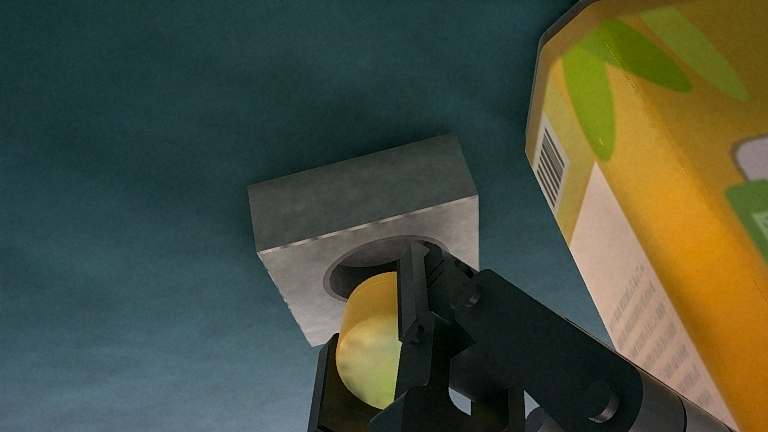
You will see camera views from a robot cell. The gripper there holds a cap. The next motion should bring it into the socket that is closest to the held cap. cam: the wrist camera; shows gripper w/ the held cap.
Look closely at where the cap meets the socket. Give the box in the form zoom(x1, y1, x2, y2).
zoom(250, 180, 460, 390)
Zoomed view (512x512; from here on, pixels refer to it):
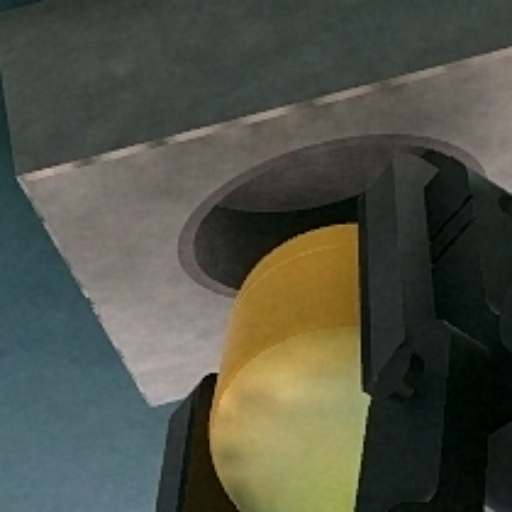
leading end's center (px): [365, 342]

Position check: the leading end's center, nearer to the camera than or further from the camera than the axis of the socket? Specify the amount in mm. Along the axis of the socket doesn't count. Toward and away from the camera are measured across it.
0.6 mm nearer

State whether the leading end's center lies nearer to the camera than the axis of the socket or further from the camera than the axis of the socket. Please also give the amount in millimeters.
0.6 mm nearer
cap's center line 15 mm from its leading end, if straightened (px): [397, 462]

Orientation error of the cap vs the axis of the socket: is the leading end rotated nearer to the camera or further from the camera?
further

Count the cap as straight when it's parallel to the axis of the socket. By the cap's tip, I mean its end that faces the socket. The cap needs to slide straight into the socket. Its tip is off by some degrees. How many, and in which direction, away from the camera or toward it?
34 degrees, away from the camera.
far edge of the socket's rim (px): [350, 285]

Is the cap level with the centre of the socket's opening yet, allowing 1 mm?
no
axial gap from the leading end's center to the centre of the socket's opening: 16.5 mm

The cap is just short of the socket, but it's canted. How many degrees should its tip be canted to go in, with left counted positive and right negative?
+12°

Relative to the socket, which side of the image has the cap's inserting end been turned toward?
Right
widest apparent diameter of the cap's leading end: 276 px
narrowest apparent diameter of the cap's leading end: 231 px
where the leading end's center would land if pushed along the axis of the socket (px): [334, 221]
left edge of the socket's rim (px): [195, 260]
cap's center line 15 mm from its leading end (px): [356, 419]
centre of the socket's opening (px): [334, 224]
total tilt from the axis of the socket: 36 deg
